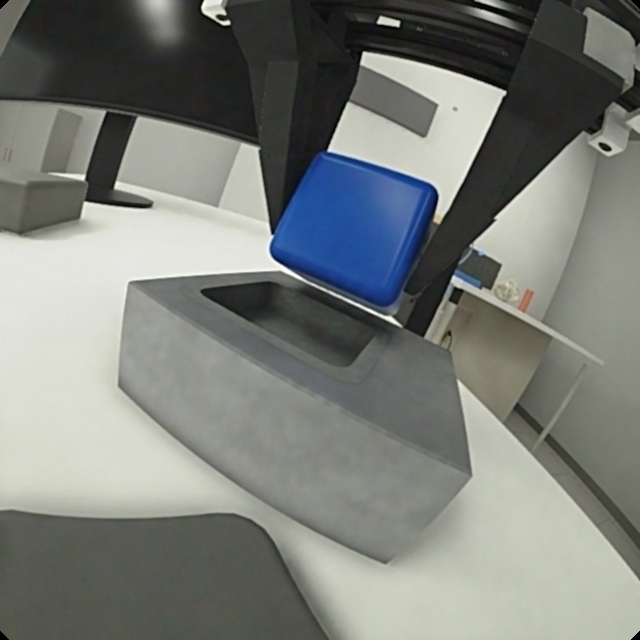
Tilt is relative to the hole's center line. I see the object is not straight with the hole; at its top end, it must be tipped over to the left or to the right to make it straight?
It must be tipped to the left.
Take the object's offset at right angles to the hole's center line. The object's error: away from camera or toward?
Away from the camera.
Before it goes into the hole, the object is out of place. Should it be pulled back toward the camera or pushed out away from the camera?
Pulled back
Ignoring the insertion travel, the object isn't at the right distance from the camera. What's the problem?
It's too far from the camera.
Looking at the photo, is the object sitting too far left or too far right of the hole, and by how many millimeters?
Too far right, 8 mm
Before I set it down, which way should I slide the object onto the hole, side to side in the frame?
Left
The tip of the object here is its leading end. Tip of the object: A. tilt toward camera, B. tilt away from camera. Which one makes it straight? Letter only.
B
